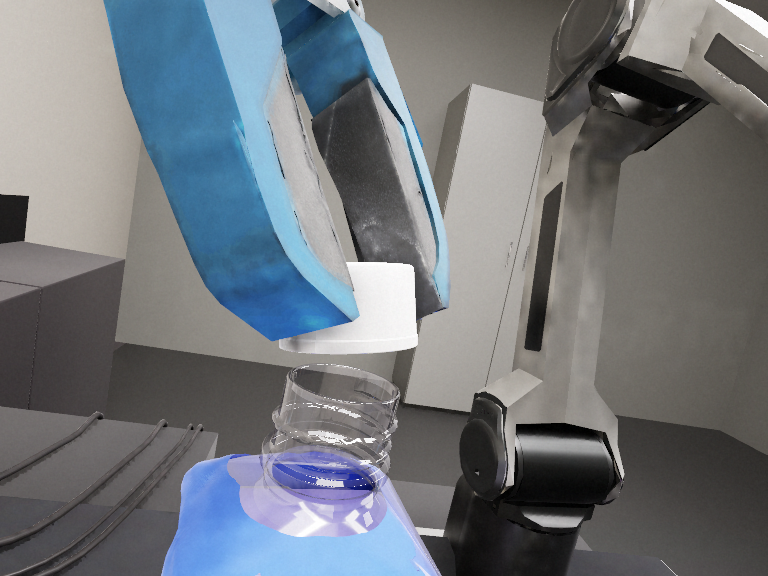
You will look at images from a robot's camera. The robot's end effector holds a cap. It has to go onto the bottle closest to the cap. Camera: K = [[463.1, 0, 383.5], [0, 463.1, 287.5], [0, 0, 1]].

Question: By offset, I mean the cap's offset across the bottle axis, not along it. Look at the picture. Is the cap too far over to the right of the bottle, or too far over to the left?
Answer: left

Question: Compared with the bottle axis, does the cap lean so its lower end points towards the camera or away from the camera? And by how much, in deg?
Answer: towards, 8°

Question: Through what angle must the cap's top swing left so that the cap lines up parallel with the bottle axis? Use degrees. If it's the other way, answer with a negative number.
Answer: -11

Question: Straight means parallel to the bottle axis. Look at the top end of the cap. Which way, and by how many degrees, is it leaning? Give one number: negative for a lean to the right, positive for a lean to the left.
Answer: +11°
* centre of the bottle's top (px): (344, 380)
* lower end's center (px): (349, 345)
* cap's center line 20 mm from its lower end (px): (348, 277)
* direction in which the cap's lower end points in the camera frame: [0.01, 1.00, -0.01]
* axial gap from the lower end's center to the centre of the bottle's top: 10.0 mm
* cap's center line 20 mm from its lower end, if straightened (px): (361, 279)
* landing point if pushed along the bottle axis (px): (342, 377)
